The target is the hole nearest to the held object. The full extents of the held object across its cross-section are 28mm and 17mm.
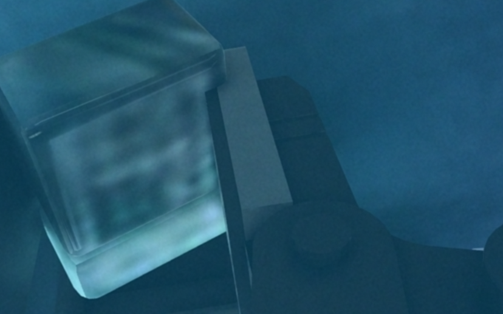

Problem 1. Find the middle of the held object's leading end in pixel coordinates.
[146, 231]
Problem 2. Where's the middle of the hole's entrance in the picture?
[155, 270]
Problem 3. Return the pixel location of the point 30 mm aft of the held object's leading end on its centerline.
[111, 88]
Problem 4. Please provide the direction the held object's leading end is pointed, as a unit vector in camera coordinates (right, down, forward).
[0.10, 0.72, 0.68]
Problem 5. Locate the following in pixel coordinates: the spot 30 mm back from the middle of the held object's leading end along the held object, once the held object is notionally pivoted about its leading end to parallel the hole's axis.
[109, 63]
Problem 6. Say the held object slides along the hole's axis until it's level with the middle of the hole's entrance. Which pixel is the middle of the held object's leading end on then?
[161, 301]
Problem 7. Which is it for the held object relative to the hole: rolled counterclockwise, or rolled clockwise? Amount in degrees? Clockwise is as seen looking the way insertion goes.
Counterclockwise, 23°
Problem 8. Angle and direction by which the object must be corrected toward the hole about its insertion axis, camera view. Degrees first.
23° clockwise
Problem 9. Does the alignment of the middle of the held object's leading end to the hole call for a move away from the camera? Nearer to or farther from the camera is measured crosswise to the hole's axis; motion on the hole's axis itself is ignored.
Yes
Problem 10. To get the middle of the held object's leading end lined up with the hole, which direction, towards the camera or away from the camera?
Away
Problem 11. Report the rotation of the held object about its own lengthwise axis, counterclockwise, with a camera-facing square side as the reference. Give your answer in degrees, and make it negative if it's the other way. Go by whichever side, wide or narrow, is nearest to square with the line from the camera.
15
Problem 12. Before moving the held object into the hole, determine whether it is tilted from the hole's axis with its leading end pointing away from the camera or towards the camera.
Away
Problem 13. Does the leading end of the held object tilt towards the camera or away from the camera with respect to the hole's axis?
Away
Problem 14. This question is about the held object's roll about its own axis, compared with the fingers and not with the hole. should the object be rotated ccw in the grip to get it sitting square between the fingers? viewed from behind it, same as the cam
no
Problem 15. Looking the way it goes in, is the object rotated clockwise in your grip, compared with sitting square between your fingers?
No
